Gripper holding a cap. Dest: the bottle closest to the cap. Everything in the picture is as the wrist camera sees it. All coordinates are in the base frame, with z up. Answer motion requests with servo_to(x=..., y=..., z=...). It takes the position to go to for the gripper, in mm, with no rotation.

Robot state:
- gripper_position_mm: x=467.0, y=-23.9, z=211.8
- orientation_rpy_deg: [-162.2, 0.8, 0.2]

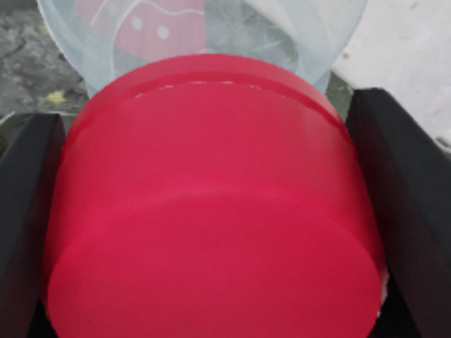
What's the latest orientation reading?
[-162.2, 0.8, 0.2]
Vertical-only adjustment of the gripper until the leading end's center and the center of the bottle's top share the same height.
servo_to(x=467.0, y=-23.9, z=207.0)
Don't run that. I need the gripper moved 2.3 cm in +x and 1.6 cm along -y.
servo_to(x=490.0, y=-39.9, z=211.8)
